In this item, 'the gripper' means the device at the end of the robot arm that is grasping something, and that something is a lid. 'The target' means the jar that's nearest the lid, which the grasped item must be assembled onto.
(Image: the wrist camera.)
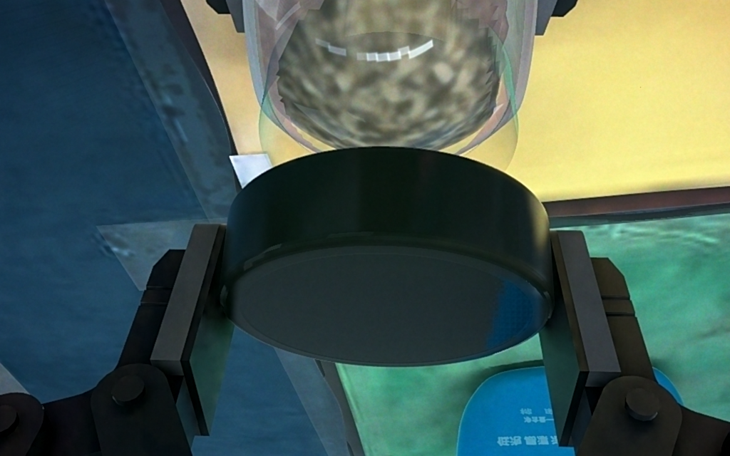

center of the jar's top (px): x=388, y=109
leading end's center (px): x=387, y=234
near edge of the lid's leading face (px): x=388, y=143
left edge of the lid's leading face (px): x=230, y=230
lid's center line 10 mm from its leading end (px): x=385, y=278
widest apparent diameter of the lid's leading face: 320 px
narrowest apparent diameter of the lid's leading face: 152 px
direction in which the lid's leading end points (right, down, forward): [0.04, -0.88, 0.48]
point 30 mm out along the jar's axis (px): x=386, y=201
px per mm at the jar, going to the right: 4.2
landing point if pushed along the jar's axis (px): x=389, y=108
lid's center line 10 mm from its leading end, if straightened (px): x=386, y=273
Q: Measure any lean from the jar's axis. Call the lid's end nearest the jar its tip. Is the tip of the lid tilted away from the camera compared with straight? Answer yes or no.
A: no
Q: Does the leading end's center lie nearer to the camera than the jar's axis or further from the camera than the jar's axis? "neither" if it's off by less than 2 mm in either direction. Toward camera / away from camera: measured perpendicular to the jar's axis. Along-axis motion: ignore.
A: neither
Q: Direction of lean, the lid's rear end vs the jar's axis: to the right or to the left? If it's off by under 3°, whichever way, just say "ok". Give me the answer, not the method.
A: ok
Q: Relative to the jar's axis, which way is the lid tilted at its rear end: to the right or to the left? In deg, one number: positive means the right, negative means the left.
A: -1
